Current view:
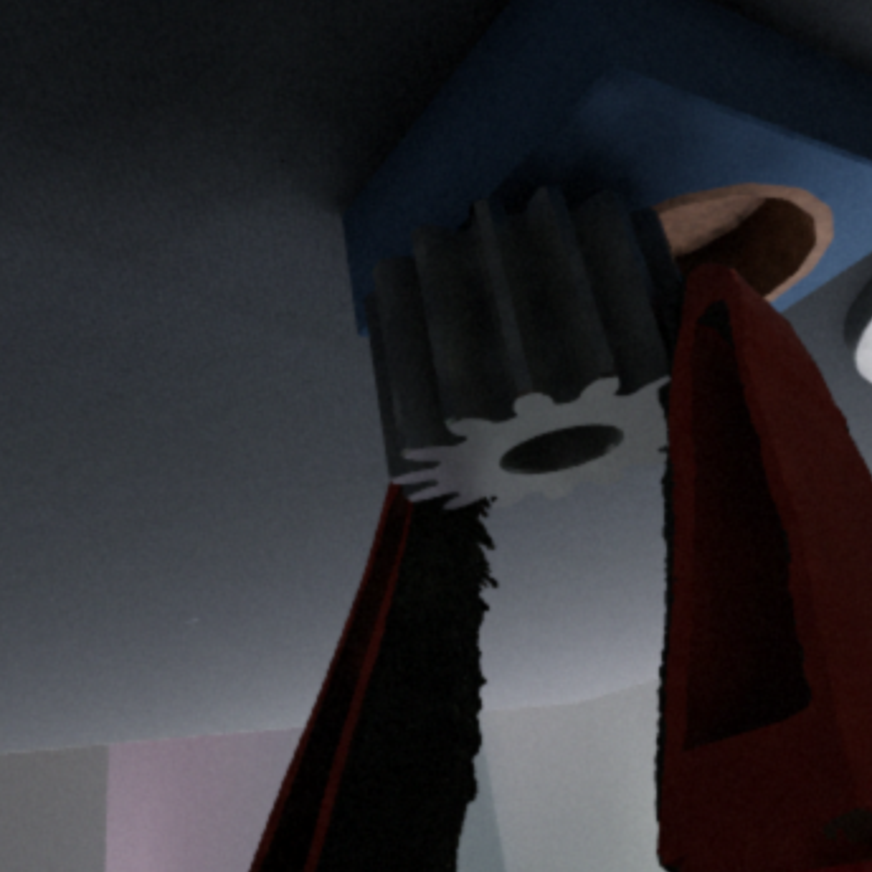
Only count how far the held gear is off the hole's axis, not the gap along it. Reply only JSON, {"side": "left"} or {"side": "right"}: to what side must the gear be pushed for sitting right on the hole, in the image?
{"side": "right"}

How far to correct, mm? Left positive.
-24 mm

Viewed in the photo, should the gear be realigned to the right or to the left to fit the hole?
Right

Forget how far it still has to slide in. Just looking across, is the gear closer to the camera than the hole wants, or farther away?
closer

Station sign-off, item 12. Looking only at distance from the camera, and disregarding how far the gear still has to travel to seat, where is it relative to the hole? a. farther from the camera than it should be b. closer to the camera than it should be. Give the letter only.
b
